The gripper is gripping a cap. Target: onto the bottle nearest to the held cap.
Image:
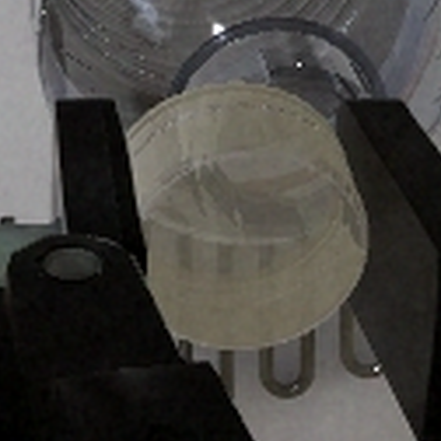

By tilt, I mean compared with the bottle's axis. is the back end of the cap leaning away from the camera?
yes

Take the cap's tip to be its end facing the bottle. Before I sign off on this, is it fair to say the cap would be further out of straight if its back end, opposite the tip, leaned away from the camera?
Yes

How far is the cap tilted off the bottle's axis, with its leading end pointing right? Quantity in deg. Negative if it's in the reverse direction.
0

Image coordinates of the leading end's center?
[226, 186]

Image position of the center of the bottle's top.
[289, 159]

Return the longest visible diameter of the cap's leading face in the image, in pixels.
242 px

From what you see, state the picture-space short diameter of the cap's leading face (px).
200 px

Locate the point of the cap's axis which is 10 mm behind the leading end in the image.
[241, 237]

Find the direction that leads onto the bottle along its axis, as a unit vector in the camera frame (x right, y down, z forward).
[0.05, -0.28, 0.96]

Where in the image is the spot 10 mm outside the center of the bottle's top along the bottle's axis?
[303, 195]

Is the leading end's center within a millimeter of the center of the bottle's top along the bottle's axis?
No

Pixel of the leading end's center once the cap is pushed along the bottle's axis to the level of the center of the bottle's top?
[219, 159]

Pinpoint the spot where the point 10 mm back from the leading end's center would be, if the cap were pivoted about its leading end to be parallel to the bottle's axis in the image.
[237, 226]
